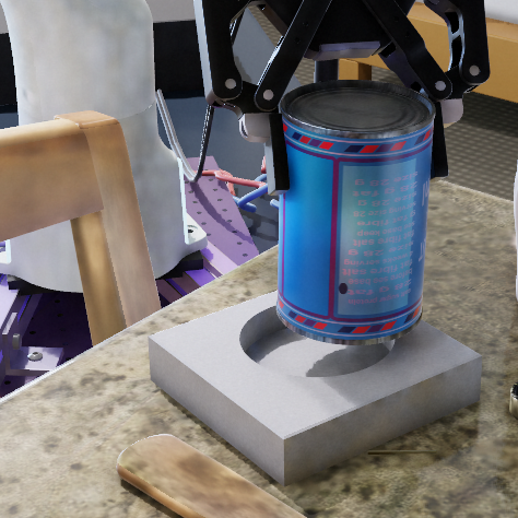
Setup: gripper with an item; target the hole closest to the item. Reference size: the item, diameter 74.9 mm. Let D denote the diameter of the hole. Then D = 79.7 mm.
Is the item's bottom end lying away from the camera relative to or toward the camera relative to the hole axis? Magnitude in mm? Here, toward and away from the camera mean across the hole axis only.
Away, 4.6 mm
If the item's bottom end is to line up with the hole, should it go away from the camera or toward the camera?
Toward
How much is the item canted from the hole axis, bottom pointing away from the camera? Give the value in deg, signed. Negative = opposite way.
-1.2
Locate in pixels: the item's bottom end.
(349, 310)
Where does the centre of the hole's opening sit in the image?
(317, 336)
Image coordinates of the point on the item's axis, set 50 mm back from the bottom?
(353, 221)
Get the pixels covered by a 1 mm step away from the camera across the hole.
1.0
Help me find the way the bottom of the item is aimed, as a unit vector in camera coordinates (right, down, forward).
[-0.03, 0.91, 0.41]
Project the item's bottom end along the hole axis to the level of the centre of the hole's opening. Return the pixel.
(349, 331)
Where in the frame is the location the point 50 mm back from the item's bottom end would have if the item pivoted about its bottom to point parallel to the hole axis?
(349, 221)
